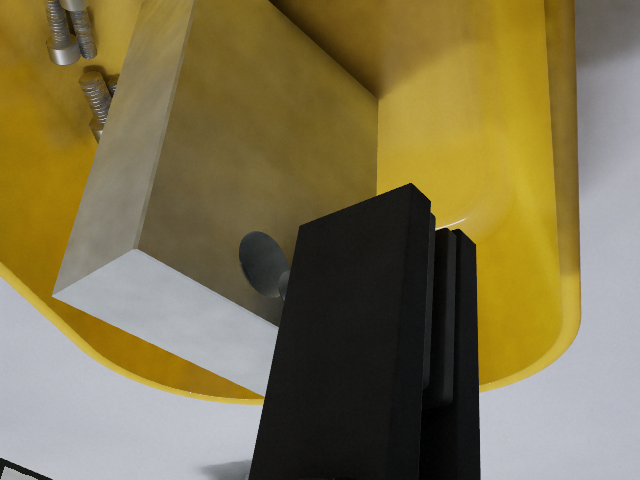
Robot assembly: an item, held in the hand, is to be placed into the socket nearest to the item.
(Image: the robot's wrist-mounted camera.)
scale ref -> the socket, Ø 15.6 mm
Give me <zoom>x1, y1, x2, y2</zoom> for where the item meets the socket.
<zoom>190, 240, 390, 440</zoom>
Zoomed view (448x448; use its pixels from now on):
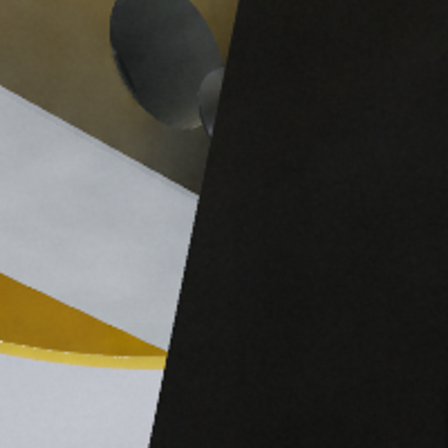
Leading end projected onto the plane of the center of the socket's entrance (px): (209, 125)
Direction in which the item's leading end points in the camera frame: [-0.77, 0.37, 0.51]
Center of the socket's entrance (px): (168, 53)
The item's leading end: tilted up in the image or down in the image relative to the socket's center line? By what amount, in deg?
0°
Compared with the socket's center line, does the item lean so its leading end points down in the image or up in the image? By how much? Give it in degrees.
0°
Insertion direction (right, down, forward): [-0.74, 0.35, 0.58]
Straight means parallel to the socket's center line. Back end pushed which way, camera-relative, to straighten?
Toward the camera.
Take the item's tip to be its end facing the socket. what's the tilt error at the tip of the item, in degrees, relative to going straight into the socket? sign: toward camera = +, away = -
+4°
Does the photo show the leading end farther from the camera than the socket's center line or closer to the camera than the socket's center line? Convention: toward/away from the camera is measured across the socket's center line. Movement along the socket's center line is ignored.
Farther
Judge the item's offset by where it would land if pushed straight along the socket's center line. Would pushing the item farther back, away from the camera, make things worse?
Yes
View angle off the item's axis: 55°
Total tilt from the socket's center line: 4°
